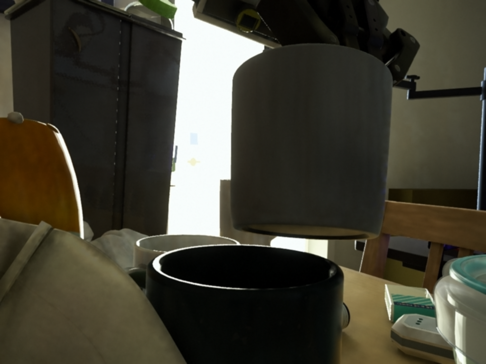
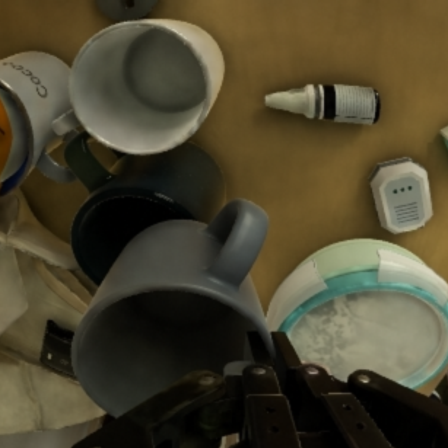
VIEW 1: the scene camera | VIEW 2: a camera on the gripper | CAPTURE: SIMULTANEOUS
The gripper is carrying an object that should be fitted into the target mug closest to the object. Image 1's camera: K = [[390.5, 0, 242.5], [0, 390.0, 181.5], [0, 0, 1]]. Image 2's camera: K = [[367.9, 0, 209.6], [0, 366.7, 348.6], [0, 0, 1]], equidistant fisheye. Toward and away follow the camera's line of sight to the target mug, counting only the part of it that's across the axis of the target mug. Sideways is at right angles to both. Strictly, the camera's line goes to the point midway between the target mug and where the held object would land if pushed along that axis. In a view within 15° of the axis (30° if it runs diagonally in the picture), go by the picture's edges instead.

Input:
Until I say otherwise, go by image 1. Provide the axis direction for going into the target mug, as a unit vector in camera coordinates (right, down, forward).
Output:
[-0.03, 1.00, 0.03]

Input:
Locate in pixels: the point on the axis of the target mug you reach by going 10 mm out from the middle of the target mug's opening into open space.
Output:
(245, 242)

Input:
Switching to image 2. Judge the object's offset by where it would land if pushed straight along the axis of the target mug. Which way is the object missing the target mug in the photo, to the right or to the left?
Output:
It's missing it to the right.

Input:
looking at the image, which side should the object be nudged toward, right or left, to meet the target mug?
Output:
left

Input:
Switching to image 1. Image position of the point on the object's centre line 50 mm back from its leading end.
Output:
(307, 142)

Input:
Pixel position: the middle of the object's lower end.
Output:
(303, 233)

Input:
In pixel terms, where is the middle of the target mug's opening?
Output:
(245, 262)

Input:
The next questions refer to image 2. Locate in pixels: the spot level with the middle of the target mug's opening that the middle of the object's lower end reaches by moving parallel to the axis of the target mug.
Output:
(186, 262)

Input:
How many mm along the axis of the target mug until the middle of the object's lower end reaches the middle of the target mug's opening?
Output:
13.6 mm

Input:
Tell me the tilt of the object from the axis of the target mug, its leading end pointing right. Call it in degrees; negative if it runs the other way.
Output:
-4

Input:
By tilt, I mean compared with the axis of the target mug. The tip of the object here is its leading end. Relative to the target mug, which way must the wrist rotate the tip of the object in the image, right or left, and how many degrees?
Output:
Right, 4 degrees

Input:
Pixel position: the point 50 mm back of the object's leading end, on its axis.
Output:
(176, 326)

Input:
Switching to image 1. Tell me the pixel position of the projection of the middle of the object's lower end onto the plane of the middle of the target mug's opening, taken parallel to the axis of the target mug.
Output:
(302, 258)

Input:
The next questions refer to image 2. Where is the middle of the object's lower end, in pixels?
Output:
(181, 276)

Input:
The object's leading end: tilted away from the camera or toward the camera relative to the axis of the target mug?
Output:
Away

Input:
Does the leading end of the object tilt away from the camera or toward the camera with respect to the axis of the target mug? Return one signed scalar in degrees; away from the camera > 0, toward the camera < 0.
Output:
14

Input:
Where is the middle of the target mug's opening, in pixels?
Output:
(136, 254)
